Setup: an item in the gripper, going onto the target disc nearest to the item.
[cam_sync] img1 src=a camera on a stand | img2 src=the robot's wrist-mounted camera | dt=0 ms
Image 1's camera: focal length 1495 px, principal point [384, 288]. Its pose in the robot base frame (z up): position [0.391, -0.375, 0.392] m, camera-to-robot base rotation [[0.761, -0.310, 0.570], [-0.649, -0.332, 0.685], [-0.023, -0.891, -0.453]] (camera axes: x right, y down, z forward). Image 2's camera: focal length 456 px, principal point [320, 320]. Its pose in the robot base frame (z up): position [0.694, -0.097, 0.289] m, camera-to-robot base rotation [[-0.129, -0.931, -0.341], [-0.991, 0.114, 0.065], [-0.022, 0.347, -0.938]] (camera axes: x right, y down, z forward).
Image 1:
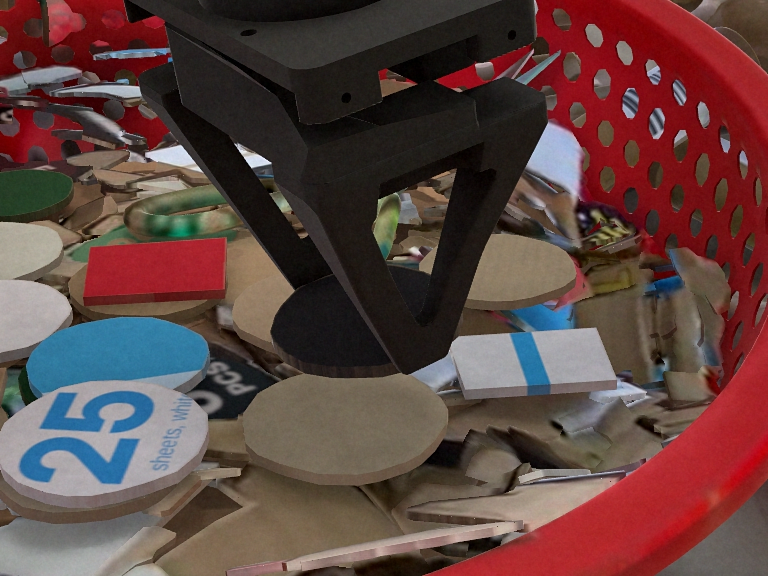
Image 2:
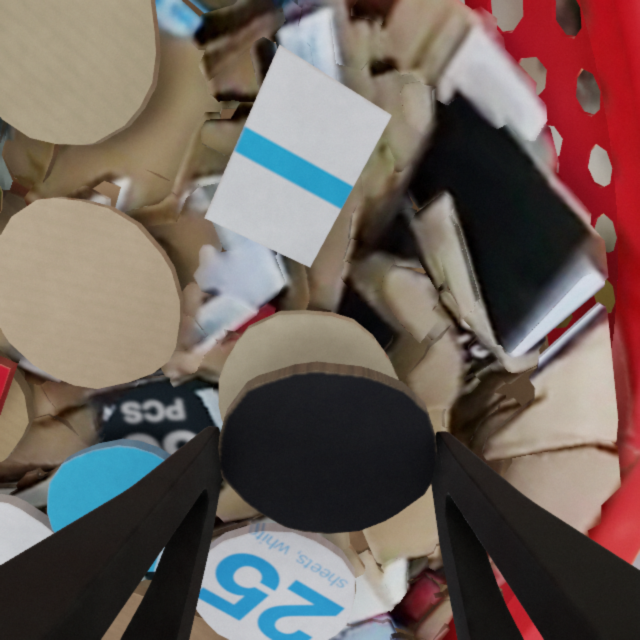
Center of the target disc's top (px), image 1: [344, 416]
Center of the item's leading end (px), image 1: [367, 324]
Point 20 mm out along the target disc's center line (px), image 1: [341, 357]
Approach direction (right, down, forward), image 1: [0.02, 0.89, 0.45]
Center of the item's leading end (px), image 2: [327, 449]
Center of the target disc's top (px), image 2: [307, 401]
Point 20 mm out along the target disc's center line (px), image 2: [304, 437]
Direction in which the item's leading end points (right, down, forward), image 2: [0.03, -0.46, 0.89]
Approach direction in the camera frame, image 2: [0.02, -0.35, 0.94]
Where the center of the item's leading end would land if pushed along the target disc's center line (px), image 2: [328, 387]
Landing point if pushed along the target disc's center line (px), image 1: [370, 421]
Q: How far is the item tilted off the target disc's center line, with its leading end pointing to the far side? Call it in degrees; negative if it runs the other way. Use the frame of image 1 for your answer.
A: 3
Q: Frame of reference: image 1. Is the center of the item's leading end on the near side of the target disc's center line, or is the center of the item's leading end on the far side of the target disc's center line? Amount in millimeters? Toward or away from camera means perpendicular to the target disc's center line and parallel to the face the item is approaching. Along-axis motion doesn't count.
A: Near side, 3.1 mm
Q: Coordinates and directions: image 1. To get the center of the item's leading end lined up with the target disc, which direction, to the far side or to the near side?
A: Far side
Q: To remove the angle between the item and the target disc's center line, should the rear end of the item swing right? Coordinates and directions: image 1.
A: Yes
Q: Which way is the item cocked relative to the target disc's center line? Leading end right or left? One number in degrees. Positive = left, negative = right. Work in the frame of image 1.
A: -6
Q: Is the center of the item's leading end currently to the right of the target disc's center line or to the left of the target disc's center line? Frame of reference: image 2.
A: Right
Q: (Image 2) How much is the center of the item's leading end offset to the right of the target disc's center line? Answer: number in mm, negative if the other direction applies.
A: 6.4
